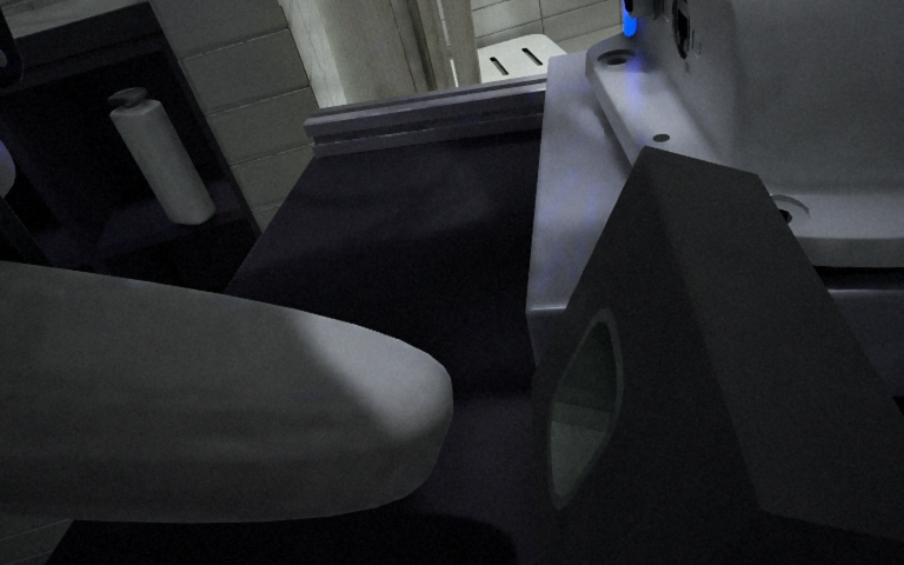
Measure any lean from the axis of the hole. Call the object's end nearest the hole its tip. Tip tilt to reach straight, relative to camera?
4.2° toward the camera.

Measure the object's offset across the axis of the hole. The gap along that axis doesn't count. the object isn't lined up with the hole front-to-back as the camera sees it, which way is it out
back, away from the camera

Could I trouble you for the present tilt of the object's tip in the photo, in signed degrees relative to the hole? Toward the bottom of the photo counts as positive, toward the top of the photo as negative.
-5.9°

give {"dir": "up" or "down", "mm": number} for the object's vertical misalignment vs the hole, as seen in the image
{"dir": "down", "mm": 10}
